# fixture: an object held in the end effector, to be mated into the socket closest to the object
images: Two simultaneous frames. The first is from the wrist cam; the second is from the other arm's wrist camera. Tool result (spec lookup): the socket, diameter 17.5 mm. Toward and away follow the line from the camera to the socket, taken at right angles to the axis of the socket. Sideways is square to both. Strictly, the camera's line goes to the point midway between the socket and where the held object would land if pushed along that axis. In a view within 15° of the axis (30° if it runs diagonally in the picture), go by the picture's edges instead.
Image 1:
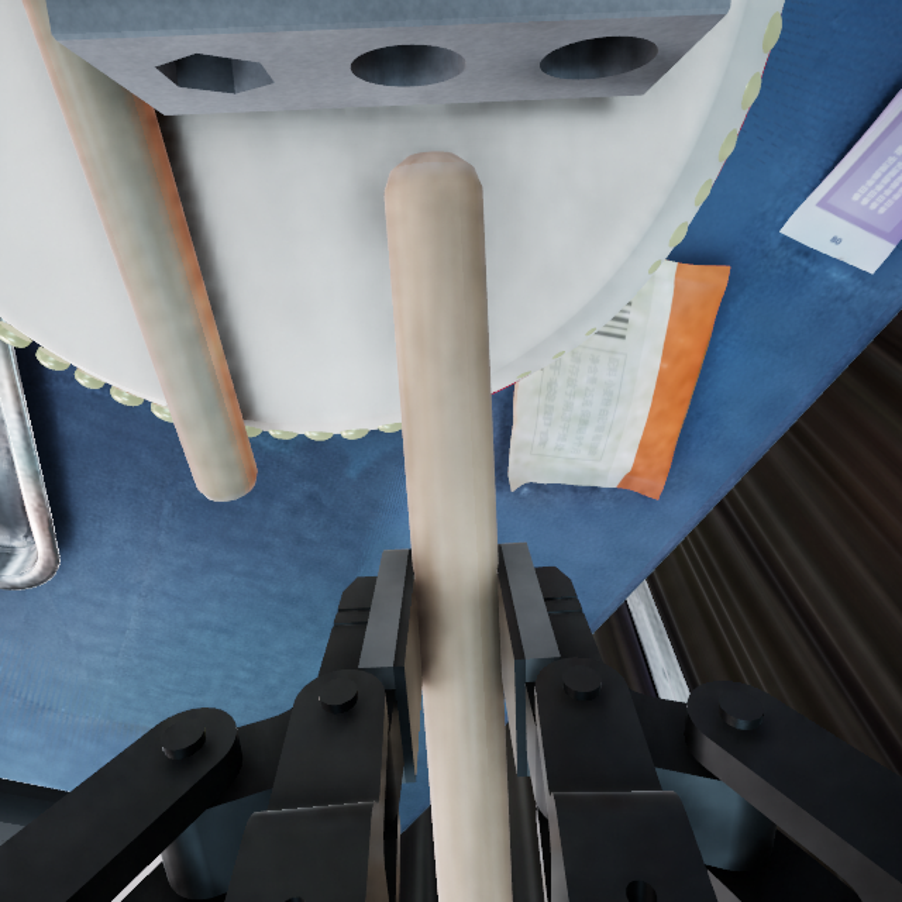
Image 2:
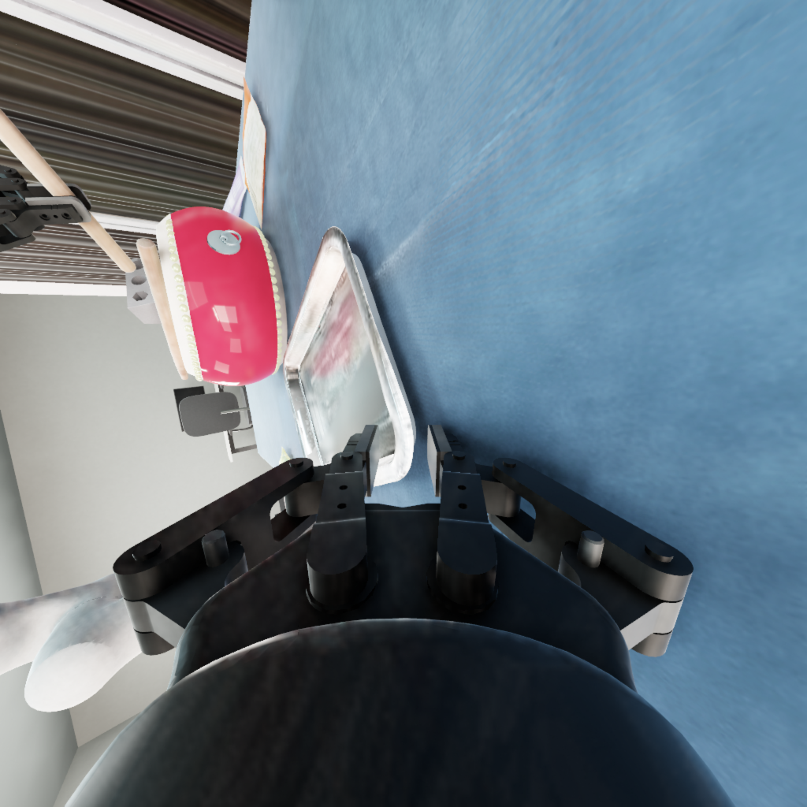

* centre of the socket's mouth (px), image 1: (408, 67)
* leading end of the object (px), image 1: (431, 157)
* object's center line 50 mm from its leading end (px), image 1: (449, 464)
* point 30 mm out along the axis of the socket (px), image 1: (420, 272)
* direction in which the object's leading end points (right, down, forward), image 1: [-0.06, -0.97, -0.24]
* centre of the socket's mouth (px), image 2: (139, 279)
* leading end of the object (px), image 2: (131, 270)
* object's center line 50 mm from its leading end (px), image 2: (96, 231)
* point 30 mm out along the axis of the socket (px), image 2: (120, 259)
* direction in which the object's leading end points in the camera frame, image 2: [-0.09, 0.43, 0.90]
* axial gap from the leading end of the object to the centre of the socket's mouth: 12.8 mm
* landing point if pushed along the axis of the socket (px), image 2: (138, 278)
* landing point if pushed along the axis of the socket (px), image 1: (426, 66)
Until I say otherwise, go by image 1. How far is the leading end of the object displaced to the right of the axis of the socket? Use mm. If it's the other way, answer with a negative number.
+2.8
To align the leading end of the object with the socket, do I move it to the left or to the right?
left
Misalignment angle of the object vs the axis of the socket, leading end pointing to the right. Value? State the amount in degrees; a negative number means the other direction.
-1
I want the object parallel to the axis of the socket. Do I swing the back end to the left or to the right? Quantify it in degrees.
left, 1°
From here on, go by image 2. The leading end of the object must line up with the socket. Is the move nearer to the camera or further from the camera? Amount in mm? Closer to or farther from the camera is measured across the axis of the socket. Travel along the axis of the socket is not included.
nearer, 2.6 mm
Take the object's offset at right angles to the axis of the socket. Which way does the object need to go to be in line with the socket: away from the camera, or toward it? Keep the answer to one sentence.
It needs to go toward the camera.
